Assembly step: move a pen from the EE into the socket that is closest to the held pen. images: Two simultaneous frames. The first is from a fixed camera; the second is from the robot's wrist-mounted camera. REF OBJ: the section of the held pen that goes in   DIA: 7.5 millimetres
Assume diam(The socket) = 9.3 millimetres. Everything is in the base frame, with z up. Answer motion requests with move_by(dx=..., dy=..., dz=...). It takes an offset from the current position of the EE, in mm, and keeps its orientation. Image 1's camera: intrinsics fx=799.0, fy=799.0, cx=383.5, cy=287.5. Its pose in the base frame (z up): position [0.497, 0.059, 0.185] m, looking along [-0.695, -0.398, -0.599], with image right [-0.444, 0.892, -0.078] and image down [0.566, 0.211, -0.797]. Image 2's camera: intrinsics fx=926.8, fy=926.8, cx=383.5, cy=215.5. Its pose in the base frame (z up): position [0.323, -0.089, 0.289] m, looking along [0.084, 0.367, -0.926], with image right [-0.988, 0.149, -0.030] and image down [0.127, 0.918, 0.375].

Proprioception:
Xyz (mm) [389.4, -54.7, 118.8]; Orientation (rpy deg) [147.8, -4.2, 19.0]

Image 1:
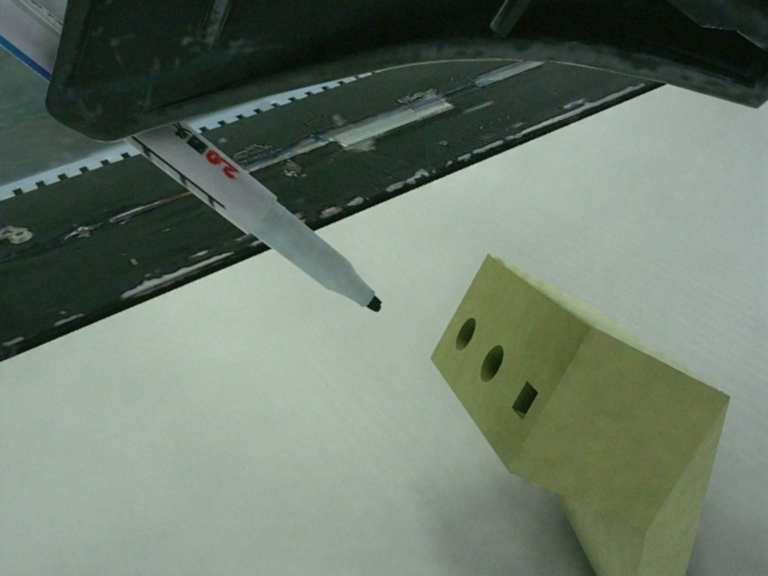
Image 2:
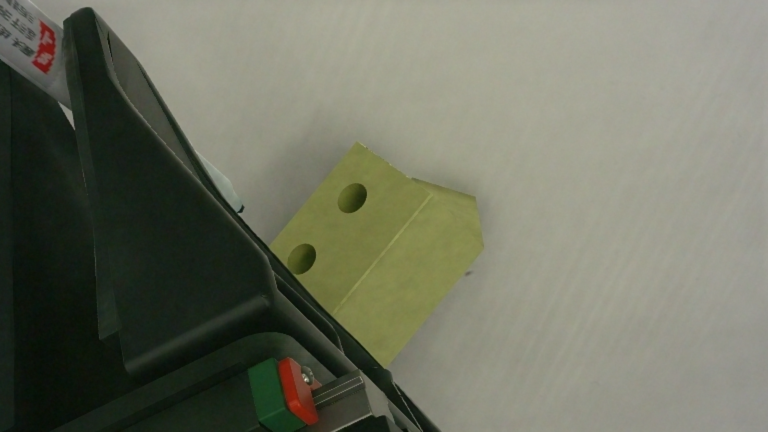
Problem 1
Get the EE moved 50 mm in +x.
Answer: move_by(dx=50.0, dy=0.0, dz=0.0)
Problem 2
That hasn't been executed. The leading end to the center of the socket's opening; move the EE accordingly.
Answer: move_by(dx=-9.4, dy=22.2, dz=-16.5)
